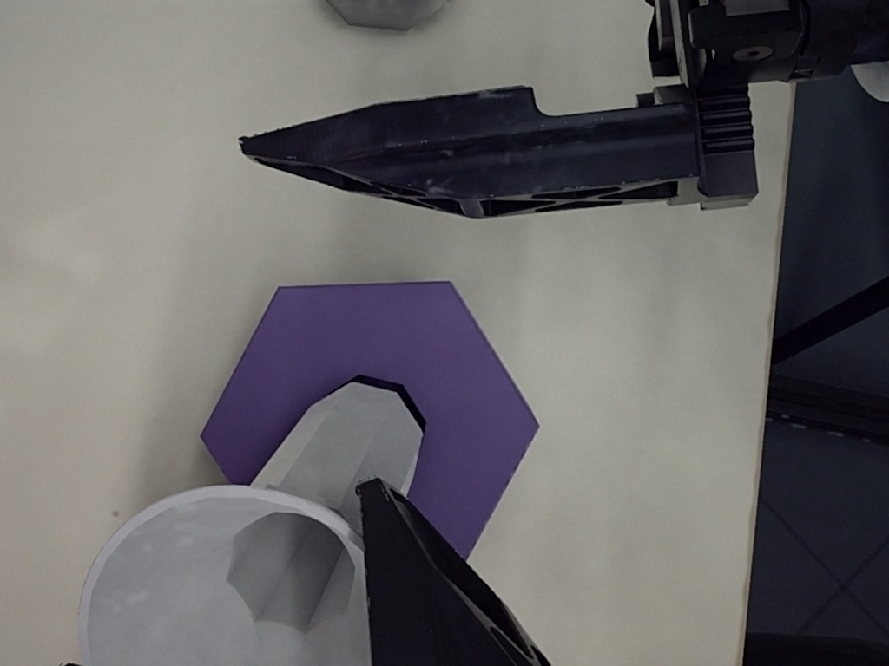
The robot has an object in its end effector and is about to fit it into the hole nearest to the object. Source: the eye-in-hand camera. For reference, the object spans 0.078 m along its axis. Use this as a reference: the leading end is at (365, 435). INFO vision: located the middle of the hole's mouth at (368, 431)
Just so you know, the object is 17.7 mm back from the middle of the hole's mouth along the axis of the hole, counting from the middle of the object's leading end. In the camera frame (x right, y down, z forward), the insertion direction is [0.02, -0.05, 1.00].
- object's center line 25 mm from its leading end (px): (339, 484)
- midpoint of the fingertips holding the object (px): (229, 597)
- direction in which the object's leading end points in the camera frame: [0.11, -0.24, 0.96]
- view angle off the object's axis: 23°
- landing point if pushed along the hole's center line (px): (374, 422)
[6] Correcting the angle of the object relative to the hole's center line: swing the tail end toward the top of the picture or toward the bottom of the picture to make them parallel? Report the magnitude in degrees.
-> up, 11°
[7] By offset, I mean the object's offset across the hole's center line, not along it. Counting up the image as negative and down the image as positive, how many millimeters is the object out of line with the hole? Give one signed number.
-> -2 mm
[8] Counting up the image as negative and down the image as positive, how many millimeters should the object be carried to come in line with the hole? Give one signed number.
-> +2 mm
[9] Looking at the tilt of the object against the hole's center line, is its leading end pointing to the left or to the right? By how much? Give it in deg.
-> right, 5°
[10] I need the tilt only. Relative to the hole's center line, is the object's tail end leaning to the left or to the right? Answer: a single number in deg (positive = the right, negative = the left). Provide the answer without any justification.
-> -5
